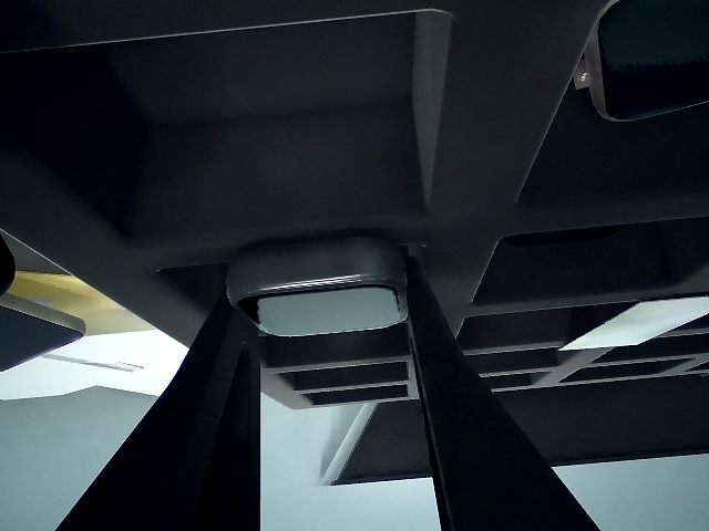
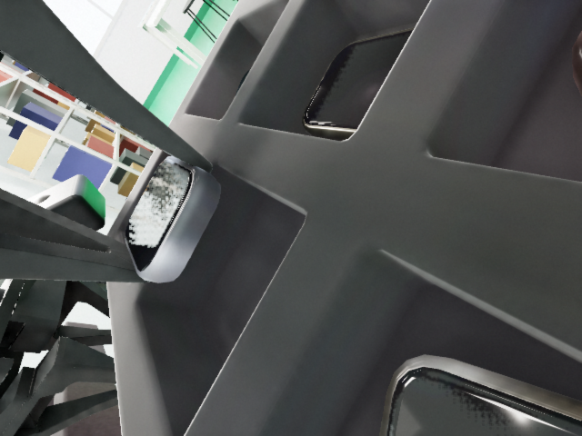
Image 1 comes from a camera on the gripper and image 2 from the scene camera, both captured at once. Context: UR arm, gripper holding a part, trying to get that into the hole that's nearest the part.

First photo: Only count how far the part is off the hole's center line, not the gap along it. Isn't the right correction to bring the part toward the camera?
No
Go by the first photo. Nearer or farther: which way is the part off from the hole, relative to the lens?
Nearer
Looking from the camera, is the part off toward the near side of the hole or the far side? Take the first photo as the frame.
Near side
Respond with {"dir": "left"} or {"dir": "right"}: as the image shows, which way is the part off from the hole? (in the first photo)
{"dir": "right"}
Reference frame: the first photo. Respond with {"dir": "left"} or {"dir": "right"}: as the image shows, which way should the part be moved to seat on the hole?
{"dir": "left"}
